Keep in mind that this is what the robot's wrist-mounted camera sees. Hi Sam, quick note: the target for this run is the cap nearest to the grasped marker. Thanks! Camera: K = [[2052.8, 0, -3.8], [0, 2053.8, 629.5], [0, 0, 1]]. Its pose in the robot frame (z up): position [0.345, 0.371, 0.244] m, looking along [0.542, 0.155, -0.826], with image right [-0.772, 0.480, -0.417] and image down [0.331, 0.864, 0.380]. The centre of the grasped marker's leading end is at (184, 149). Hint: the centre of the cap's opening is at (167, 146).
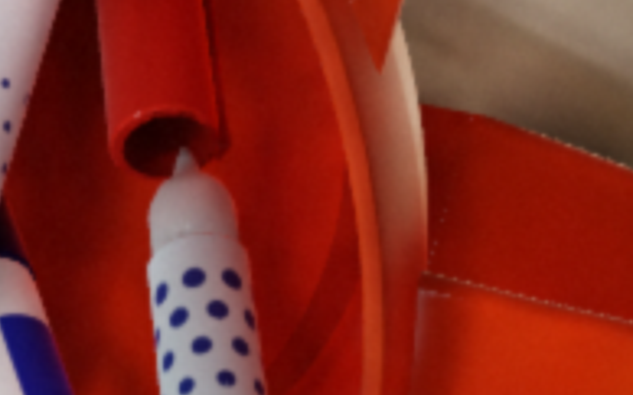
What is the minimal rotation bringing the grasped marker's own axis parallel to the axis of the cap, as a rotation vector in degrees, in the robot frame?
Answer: [0, 0, 0]
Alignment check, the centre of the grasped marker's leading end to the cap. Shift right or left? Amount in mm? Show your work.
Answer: Leading end at (184, 149), cap at (167, 146)
Gap along the axis ≈ 0.9 mm
Pushed straight in, it lands at (183, 143)
Its miss has a component of 16.5 px right
Scale that way ≈ 9.77 px/mm
Offset = 16.5 / 9.77 = 1.7 mm
Final answer: left, 1.7 mm
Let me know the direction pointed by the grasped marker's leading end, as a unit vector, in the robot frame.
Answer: [0.00, -0.71, -0.71]
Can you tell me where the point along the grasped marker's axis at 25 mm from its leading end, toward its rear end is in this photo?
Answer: (207, 347)
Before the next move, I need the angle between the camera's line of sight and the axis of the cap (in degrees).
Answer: 49°
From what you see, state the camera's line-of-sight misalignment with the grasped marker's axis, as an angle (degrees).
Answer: 49°
